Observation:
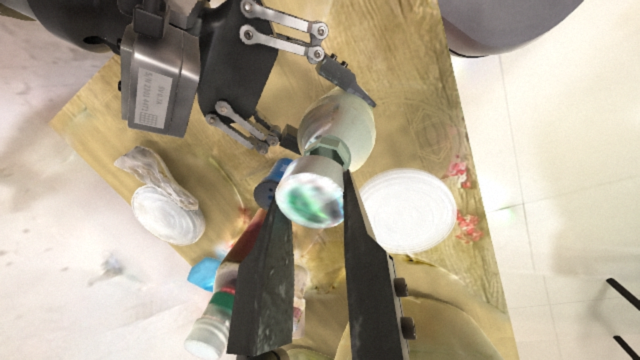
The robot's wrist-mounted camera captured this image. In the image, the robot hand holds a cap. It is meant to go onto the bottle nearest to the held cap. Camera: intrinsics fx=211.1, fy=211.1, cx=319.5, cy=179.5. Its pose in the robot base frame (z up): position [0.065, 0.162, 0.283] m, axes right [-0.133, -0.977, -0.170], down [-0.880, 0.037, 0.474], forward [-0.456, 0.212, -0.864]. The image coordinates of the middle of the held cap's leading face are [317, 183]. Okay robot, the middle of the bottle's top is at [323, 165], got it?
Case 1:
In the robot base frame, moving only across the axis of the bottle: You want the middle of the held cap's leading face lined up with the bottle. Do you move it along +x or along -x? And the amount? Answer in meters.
0.000 m
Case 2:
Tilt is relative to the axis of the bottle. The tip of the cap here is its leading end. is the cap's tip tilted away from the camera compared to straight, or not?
no
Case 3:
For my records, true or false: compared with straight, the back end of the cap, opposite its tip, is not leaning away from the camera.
False
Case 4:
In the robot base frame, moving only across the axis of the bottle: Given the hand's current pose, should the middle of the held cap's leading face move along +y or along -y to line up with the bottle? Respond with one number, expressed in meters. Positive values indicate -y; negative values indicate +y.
0.000
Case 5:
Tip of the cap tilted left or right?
Left
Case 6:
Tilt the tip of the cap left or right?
Right
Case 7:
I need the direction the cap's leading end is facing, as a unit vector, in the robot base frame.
[0.16, -0.01, -0.99]
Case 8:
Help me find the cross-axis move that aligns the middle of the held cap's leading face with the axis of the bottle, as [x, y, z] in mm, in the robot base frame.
[-0.3, 0.2, 0.0]
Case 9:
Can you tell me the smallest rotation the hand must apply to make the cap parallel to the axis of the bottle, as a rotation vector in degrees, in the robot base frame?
[0, 9, 0]
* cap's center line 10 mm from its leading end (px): [313, 198]
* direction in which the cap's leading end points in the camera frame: [0.15, -0.61, 0.78]
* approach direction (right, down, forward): [0.17, -0.47, 0.86]
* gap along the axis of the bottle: 0.019 m
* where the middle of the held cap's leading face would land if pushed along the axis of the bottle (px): [324, 165]
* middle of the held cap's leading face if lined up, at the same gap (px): [317, 183]
